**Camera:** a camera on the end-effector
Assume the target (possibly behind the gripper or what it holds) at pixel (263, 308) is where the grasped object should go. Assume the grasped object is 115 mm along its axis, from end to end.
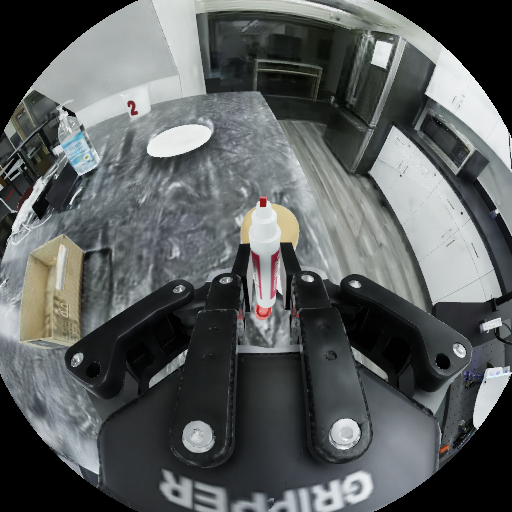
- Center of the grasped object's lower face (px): (266, 299)
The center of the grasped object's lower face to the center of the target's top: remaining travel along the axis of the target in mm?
Hard to tell when looking along the axis: probably 12 to 34 mm. A look from the side would help.
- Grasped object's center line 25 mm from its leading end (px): (266, 288)
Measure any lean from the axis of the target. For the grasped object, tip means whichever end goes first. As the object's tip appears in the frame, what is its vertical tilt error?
Tip tilted down
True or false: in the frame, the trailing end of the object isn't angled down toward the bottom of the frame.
True
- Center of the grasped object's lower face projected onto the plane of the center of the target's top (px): (263, 306)
